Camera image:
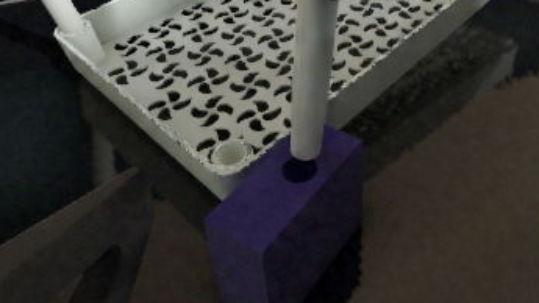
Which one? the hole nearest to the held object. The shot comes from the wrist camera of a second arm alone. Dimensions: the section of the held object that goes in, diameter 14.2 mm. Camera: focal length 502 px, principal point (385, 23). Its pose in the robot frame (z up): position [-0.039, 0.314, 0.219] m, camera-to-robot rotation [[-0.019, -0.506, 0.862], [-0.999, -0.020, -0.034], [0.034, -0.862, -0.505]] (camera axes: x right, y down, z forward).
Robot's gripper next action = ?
Swing the held object's top 6.0° left, pivoting on its bottom. Shift the held object 3.0 mm left and 2.3 mm towards the camera. Then push it straight in.
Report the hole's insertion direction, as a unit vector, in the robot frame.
[0.00, 0.00, -1.00]
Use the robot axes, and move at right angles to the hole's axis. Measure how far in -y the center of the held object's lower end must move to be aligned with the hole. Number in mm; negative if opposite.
-2.6
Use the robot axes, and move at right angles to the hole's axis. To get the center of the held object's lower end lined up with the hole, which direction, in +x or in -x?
-x
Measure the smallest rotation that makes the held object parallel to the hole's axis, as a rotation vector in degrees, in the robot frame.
[-6, 0, 0]
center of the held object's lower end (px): (305, 150)
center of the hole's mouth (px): (299, 169)
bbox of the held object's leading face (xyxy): [290, 139, 320, 161]
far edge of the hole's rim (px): (298, 155)
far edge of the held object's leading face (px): (304, 139)
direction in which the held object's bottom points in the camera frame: [-0.14, 0.85, 0.50]
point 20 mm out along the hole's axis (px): (297, 133)
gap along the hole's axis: 8.1 mm
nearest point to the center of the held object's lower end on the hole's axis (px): (298, 155)
